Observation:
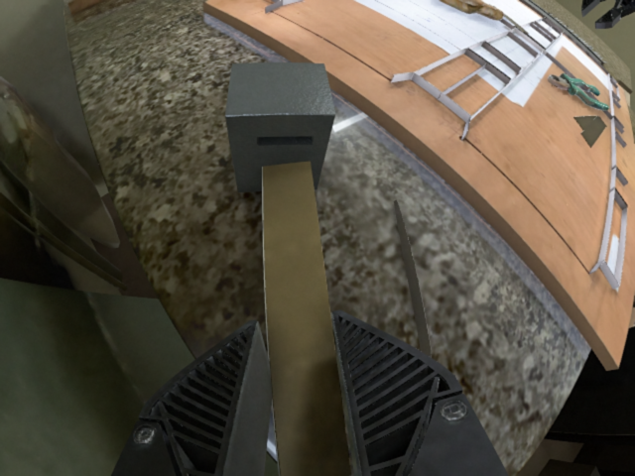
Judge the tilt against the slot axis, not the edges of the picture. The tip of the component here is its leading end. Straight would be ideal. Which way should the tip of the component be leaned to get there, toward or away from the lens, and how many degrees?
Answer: Toward the lens, 8°
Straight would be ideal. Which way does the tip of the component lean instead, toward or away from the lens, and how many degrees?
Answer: Away from the lens, 8°
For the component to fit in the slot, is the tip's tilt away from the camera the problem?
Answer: Yes
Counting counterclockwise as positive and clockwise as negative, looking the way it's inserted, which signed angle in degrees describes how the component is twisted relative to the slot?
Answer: 8°
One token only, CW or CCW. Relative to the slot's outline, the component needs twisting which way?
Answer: CW
